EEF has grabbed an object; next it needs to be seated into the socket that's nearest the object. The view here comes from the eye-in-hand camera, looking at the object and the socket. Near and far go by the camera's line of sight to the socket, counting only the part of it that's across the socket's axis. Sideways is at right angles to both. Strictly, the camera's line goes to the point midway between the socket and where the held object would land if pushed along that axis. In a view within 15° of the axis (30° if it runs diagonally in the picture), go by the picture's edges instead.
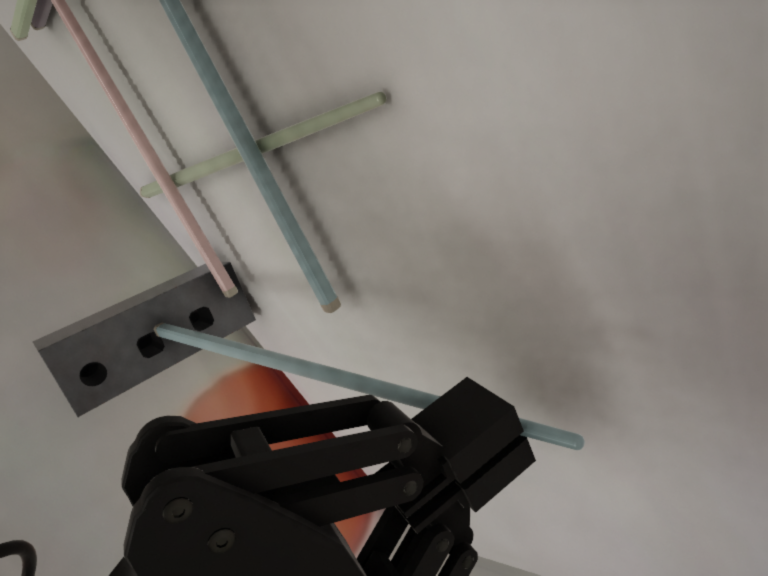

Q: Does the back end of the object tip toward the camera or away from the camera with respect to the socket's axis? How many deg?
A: 4.9 degrees away

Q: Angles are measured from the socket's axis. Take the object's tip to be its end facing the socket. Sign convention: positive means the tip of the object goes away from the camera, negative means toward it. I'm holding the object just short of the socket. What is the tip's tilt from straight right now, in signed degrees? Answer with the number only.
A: -4.9

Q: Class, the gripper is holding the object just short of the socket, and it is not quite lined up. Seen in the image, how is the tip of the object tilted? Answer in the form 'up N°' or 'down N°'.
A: down 3.0°
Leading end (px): (160, 329)
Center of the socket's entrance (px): (150, 344)
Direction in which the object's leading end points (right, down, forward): [-0.69, -0.04, 0.72]
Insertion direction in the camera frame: [-0.61, -0.05, 0.79]
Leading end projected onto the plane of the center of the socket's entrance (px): (159, 329)
